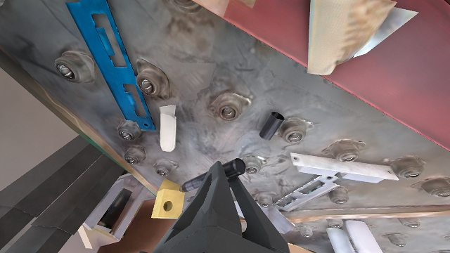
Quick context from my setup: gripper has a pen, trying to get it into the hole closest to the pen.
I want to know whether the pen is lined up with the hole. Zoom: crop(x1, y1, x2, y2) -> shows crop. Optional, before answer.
crop(110, 150, 210, 250)
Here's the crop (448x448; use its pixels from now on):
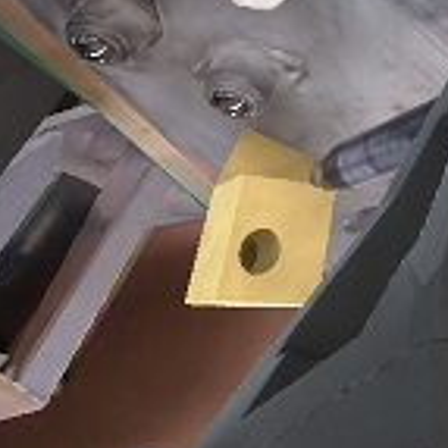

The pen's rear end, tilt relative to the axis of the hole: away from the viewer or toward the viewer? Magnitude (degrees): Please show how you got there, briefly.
Leading end at (312, 180)
50 mm back along its center line: (376, 154)
If it were straight, that would be at (378, 154)
The difference has a component of 1.2 px toward the viewer
At about 3.22 px/mm, that's 1.2 / 3.22 = 0.4 mm
Its rear end leans asin(0.4 / 50) = 0° that way
Final answer: 0°

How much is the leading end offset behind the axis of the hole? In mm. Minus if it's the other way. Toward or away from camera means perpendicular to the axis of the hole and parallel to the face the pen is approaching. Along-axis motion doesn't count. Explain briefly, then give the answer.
Leading end at (312, 180), hole at (260, 251)
Gap along the axis ≈ 16.4 mm
Pushed straight in, it lands at (294, 187)
Its miss has a component of 44.1 px away from the viewer
Scale that way ≈ 3.02 px/mm
Offset = 44.1 / 3.02 = 14.6 mm
Final answer: 14.6
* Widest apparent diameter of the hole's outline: 48 px
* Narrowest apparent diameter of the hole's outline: 39 px
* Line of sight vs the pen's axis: 22°
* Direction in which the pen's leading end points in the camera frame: [-0.58, 0.45, 0.68]
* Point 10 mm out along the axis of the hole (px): (270, 248)
